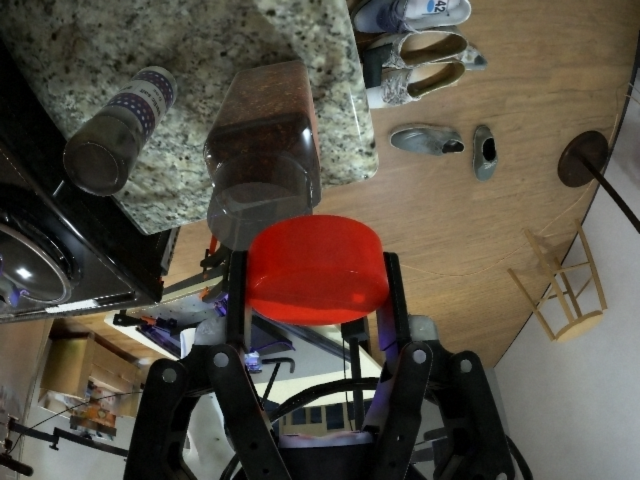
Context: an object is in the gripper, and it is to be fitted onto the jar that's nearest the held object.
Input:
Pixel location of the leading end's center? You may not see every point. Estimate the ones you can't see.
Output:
[315, 254]
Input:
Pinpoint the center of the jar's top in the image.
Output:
[259, 224]
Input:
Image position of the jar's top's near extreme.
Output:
[257, 181]
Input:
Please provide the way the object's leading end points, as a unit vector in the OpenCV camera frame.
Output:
[-0.05, -0.82, 0.57]
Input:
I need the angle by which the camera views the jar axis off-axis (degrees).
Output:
47°
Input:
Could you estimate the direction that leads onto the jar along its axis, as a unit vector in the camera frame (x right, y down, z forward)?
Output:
[-0.05, -0.76, 0.65]
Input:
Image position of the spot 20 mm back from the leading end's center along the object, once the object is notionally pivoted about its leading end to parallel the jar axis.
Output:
[318, 295]
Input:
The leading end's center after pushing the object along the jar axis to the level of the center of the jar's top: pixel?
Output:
[313, 220]
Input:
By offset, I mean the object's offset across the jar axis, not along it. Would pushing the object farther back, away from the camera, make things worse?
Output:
No
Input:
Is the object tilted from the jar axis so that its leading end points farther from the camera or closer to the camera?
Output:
closer
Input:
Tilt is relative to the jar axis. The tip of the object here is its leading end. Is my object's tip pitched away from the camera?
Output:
No.
